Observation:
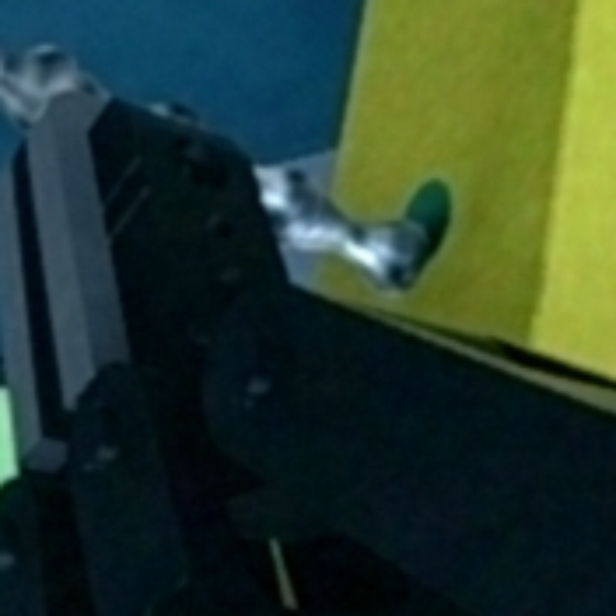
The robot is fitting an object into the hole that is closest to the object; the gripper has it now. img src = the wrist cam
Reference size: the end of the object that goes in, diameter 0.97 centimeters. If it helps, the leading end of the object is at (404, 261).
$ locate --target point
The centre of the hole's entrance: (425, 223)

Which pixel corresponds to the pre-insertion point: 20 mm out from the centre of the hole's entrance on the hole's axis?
(296, 185)
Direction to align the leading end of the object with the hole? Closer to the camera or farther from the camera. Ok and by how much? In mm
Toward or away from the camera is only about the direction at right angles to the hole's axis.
10 mm farther
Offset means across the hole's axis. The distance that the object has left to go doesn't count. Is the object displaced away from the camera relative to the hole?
No
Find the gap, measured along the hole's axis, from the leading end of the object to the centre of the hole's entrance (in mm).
7
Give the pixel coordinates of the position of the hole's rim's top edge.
(436, 184)
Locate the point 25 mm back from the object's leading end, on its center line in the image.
(240, 192)
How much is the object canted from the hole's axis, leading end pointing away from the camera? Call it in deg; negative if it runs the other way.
3.7
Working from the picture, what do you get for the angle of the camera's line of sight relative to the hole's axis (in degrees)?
58.5
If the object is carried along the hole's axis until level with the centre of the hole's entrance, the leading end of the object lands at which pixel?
(451, 274)
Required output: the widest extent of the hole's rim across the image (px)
80
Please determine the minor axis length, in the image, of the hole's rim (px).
42
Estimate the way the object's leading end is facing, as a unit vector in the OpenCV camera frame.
[0.83, 0.39, 0.40]
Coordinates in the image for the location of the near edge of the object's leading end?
(426, 268)
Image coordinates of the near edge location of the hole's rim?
(446, 228)
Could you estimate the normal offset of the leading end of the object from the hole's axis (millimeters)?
11
